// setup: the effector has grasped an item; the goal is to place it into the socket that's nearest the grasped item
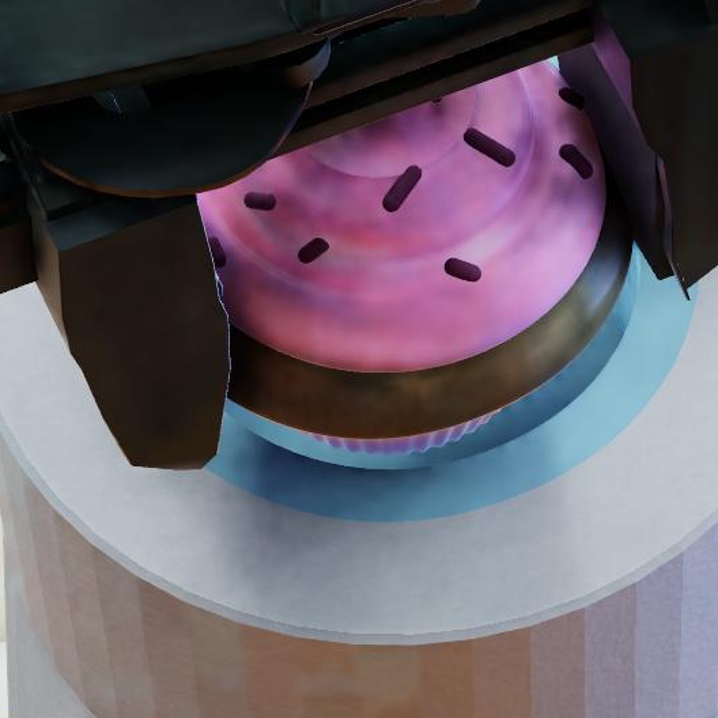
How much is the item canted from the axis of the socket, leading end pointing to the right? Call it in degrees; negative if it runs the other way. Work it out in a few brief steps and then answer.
Leading end at [388, 338]
30 mm back along its center line: [381, 183]
If it were straight, that would be at [378, 186]
The difference has a component of 3.2 px to the right
At about 9.77 px/mm, that's 3.2 / 9.77 = 0.3 mm
Its tail end leans asin(0.3 / 30) = 1° that way, so its leading end points to the left
Answer: -1
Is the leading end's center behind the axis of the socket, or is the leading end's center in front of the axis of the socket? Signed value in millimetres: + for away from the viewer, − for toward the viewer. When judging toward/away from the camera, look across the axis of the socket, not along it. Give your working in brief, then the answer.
Leading end at [388, 338], socket at [398, 258]
Gap along the axis ≈ 1.6 mm
Pushed straight in, it lands at [388, 346]
Its miss has a component of 87.6 px toward the viewer
Scale that way ≈ 7.88 px/mm
Offset = 87.6 / 7.88 = 11.1 mm
Answer: -11.1
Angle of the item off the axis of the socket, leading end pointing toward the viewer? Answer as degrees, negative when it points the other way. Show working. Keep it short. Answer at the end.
If it were straight, the item would be seen about 31° from end-on
It's seen about 32° from end-on
Its tail end leans 32 - 31 = 1° away from the viewer, so its leading end points toward the viewer
Answer: 1
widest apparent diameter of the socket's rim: 486 px
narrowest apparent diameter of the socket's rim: 411 px
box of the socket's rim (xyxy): [155, 57, 638, 467]
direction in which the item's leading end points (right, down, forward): [-0.01, 0.54, 0.84]
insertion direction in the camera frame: [0.00, 0.53, 0.85]
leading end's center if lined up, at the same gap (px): [397, 250]
